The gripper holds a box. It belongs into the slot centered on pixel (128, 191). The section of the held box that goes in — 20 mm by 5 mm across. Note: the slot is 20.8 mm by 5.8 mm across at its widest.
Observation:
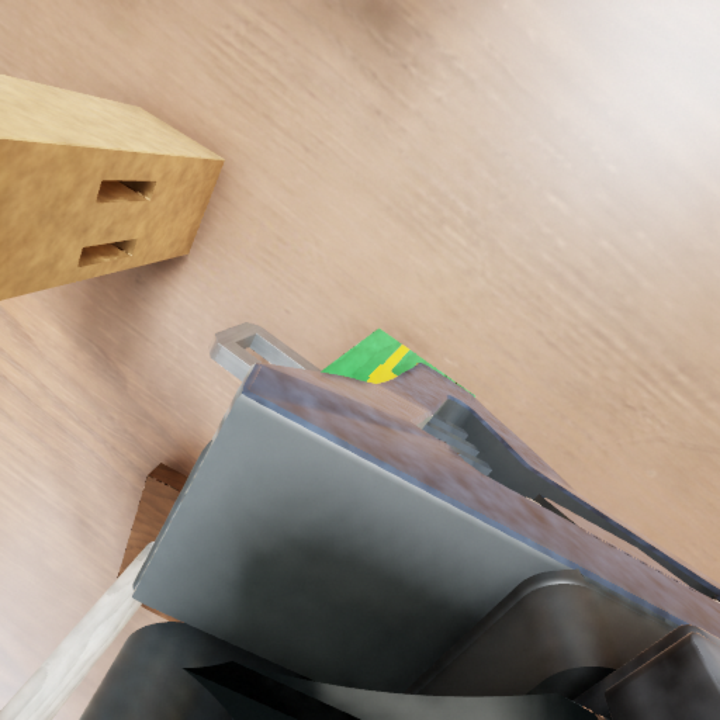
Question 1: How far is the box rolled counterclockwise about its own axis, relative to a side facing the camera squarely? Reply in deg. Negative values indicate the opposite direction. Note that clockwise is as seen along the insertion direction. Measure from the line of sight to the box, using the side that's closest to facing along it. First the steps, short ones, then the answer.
Across its leading end, its midline runs from (223, 341) to (231, 326)
Square to the camera, that would run from (221, 341) to (233, 326)
So it's rolled about 31° counterclockwise
=> 31
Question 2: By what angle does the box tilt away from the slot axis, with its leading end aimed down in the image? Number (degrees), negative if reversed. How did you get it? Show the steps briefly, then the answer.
Leading end at (227, 334)
10 mm back along its center line: (257, 356)
If it were straight, that would be at (260, 354)
The difference has a component of 2.8 px down in the image
At about 3.88 px/mm, that's 2.8 / 3.88 = 0.7 mm
Its back end leans asin(0.7 / 10) = 4° that way, so its leading end points up in the image
=> -4
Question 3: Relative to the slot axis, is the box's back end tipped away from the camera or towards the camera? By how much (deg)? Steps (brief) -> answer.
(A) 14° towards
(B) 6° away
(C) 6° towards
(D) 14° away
If it were straight, the box would be seen about 75° from end-on
It's seen about 69° from end-on
Its back end leans 75 - 69 = 6° towards the camera, so its leading end points away from the camera
=> C
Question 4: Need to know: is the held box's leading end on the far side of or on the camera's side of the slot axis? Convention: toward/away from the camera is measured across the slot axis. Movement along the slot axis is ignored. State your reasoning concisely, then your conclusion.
Leading end at (227, 334), slot at (128, 191)
Gap along the axis ≈ 38.5 mm
Pushed straight in, it lands at (101, 256)
Its miss has a component of 12.3 px away from the camera
Scale that way ≈ 2.32 px/mm
Offset = 12.3 / 2.32 = 5.3 mm
=> far side
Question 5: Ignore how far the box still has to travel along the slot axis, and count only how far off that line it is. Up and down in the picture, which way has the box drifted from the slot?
Down
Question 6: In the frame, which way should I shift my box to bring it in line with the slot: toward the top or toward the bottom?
top
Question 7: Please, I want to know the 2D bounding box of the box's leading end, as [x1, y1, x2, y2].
[204, 320, 248, 349]
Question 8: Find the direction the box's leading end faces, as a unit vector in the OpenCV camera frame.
[-0.81, -0.58, 0.11]
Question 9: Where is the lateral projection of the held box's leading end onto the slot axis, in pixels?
(259, 272)
